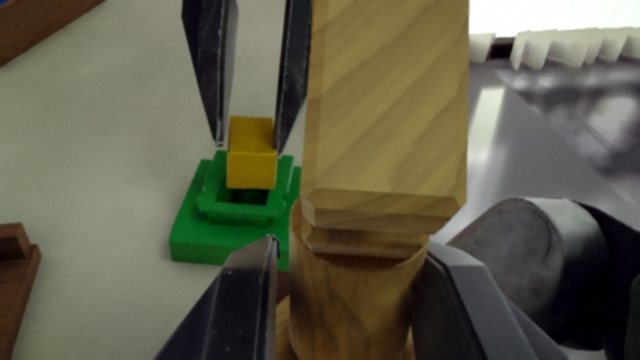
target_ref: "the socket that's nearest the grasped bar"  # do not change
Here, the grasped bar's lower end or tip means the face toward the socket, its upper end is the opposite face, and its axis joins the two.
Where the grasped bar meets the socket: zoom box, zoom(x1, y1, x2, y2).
zoom(170, 80, 300, 210)
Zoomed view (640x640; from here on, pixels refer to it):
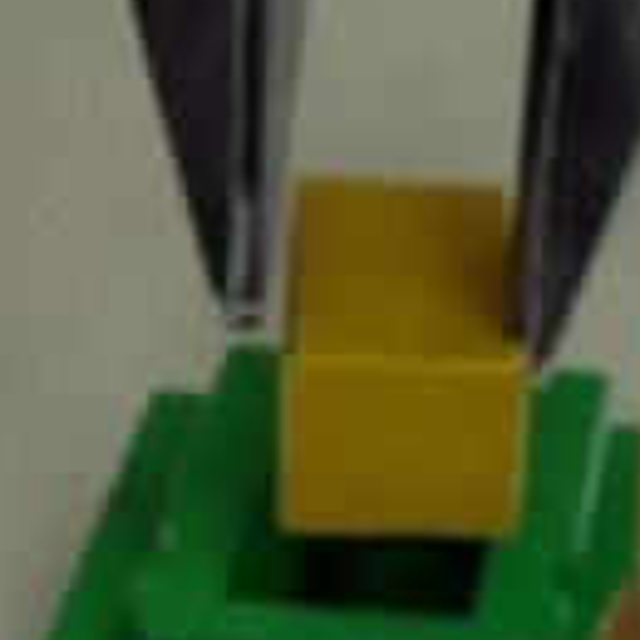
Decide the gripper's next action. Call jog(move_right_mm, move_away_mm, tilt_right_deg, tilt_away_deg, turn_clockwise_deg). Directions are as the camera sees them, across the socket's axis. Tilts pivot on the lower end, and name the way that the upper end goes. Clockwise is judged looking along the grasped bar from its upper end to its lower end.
jog(-1.3, -1.2, -5, -3, 10)
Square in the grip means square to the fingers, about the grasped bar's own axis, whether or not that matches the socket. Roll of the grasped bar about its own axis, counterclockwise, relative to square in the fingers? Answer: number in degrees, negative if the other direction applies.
7.8
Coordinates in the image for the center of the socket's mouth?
(380, 488)
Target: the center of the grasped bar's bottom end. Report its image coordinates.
(396, 436)
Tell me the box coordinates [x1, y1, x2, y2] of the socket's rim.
[216, 370, 528, 621]
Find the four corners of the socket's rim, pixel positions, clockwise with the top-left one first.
(299, 370), (528, 388), (473, 621), (216, 601)
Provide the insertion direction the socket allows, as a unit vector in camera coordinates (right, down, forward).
[-0.04, 0.79, 0.61]
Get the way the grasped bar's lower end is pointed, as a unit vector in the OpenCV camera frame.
[-0.12, 0.82, 0.55]
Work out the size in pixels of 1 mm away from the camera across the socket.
8.4
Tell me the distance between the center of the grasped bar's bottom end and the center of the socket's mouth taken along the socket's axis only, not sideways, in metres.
0.0038 m
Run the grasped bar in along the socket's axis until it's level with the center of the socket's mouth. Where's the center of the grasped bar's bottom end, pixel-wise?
(398, 478)
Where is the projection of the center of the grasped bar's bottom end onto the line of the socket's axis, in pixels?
(378, 446)
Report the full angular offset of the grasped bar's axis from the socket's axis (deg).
5.6 deg
